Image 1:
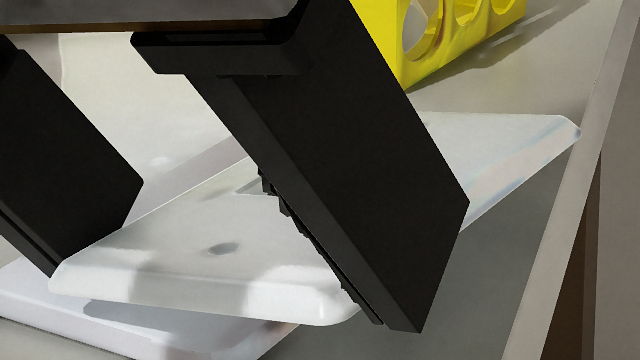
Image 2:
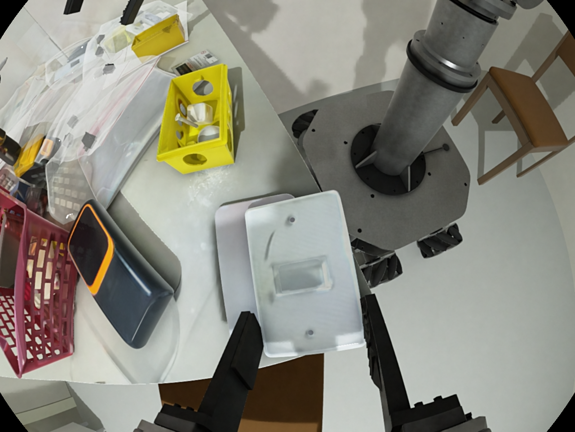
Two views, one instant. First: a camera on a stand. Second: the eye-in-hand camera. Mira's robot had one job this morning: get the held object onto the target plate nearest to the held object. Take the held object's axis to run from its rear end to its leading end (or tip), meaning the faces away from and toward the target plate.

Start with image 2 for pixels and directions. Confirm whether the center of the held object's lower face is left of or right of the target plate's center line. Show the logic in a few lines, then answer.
Leading end at [302, 275], target plate at [261, 271]
Gap along the axis ≈ 10.3 mm
Pushed straight on, it lands at [303, 275]
Its miss has a component of 41.3 px right
Scale that way ≈ 1.35 px/mm
Offset = 41.3 / 1.35 = 30.6 mm
=> right

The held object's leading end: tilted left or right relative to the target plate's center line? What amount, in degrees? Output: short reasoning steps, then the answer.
Leading end at [302, 275]
10 mm back along its center line: [299, 276]
If it were straight, that would be at [302, 276]
The difference has a component of 2.3 px left
At about 1.56 px/mm, that's 2.3 / 1.56 = 1.5 mm
Its rear end leans asin(1.5 / 10) = 9° that way, so its leading end points right
=> right, 9°

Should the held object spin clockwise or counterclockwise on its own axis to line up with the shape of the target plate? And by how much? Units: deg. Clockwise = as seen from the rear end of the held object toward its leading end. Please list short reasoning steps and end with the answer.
Across its leading end, its midline runs from [290, 200] to [314, 353]
Matched to the target plate, that would run from [289, 200] to [315, 352]
So it's rolled about 0°
=> 0°

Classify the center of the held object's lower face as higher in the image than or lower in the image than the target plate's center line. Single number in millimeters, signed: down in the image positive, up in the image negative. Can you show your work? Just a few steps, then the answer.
Leading end at [302, 275], target plate at [261, 271]
Gap along the axis ≈ 10.3 mm
Pushed straight on, it lands at [303, 275]
Its miss has a component of 4.1 px down in the image
Scale that way ≈ 1.35 px/mm
Offset = 4.1 / 1.35 = 3.0 mm
=> +3.0
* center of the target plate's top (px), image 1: [246, 212]
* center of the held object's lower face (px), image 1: [334, 209]
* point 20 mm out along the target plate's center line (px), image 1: [240, 133]
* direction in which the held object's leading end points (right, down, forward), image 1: [0.16, 0.94, 0.31]
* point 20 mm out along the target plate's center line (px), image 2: [255, 271]
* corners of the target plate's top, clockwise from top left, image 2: [213, 207], [293, 191], [319, 339], [231, 348]
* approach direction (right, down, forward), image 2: [0.09, 0.25, 0.96]
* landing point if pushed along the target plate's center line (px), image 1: [336, 251]

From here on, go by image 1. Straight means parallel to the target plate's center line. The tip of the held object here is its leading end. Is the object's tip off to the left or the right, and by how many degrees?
The right, 6°

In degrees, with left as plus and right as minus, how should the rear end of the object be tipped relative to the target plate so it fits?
-6°
